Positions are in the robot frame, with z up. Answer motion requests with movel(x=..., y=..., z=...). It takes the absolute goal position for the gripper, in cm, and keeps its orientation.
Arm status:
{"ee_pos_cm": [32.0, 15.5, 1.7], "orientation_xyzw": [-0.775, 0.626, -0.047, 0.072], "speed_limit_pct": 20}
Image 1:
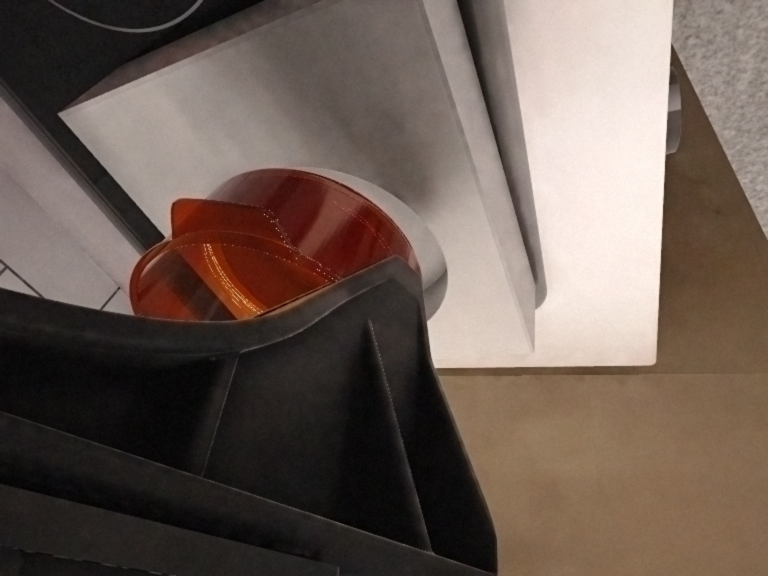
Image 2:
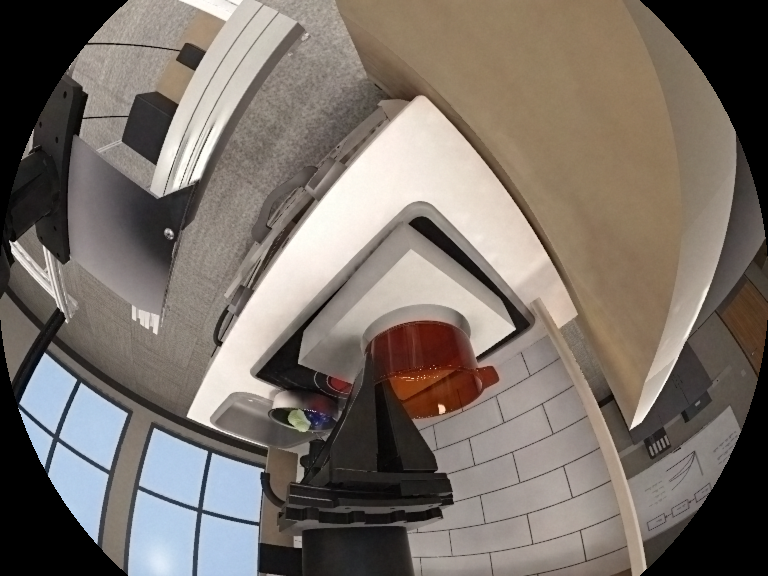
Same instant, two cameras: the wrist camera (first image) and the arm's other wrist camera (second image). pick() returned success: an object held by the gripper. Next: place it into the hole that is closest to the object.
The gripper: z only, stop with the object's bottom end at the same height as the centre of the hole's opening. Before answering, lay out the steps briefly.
Now at [32.0, 15.5, 1.7]
Move by [0.0, 0.0, -0.3]
x: 32.0 + 0.0 = 32.0
y: 15.5 + 0.0 = 15.5
z: 1.7 - 0.3 = 1.4
Answer: movel(x=32.0, y=15.5, z=1.4)
